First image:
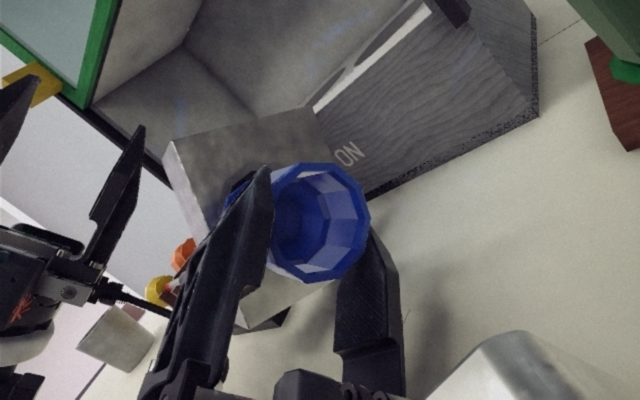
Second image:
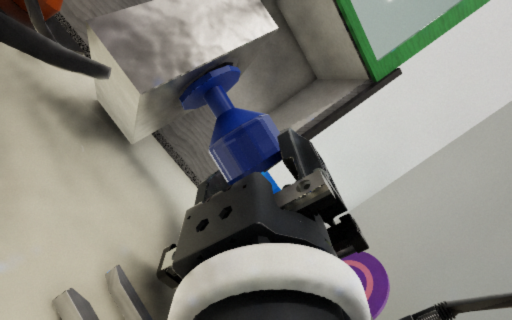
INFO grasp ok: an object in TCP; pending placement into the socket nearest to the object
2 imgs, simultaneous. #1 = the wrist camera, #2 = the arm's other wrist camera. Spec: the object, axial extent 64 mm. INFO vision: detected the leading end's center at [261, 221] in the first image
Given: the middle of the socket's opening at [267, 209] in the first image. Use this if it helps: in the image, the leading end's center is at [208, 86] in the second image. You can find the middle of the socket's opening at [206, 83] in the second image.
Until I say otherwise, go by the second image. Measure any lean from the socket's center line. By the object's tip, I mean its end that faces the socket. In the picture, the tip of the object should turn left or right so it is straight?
left

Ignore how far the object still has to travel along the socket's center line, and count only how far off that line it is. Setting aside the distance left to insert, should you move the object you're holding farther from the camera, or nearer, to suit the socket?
Farther

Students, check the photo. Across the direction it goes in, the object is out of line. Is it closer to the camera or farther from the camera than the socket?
Closer

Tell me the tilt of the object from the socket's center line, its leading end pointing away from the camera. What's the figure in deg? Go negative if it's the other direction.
5

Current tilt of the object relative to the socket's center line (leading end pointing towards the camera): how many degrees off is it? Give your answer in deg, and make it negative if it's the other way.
-5
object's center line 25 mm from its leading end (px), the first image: [280, 221]
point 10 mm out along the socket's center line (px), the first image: [274, 206]
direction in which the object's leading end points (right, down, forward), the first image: [-0.49, 0.05, 0.87]
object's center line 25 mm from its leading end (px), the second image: [229, 119]
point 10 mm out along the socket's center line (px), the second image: [215, 95]
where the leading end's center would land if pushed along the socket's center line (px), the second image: [204, 80]
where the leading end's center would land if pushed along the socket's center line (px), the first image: [258, 221]

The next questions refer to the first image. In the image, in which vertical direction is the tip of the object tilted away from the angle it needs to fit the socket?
Up

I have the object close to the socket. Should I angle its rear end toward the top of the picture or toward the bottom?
Top
